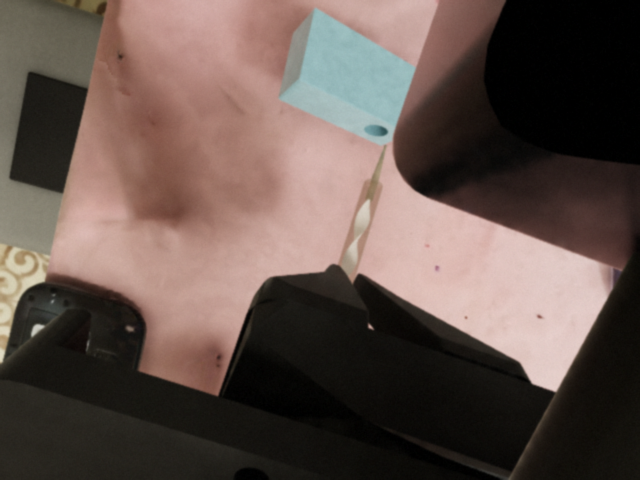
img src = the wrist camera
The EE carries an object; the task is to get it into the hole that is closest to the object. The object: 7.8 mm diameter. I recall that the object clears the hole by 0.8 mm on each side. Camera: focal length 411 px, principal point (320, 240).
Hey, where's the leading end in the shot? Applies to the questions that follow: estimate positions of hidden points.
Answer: (385, 145)
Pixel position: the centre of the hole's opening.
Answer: (376, 130)
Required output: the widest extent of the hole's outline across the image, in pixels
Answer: 24 px
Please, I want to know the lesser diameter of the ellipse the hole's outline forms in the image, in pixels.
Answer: 11 px
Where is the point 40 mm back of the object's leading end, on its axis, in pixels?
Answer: (356, 237)
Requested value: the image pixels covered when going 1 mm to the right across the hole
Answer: 2.5
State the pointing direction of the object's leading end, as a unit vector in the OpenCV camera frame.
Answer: [0.31, -0.92, 0.23]
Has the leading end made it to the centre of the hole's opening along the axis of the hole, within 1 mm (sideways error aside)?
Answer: no
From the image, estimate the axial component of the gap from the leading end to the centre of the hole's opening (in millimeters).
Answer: 4.2 mm
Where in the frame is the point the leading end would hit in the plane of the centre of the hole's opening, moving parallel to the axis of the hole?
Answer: (387, 135)
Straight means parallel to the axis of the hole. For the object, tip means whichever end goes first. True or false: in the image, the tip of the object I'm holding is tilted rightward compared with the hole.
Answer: True
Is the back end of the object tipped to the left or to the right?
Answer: left
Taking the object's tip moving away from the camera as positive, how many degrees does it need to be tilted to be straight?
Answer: -4°
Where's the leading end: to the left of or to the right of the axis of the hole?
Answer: right
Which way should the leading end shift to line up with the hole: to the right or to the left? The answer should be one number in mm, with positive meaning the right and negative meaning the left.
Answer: -4.8
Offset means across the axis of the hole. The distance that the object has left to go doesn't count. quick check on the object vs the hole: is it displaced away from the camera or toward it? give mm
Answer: away from the camera, 2.6 mm
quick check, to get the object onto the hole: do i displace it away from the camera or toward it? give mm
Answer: toward the camera, 2.6 mm
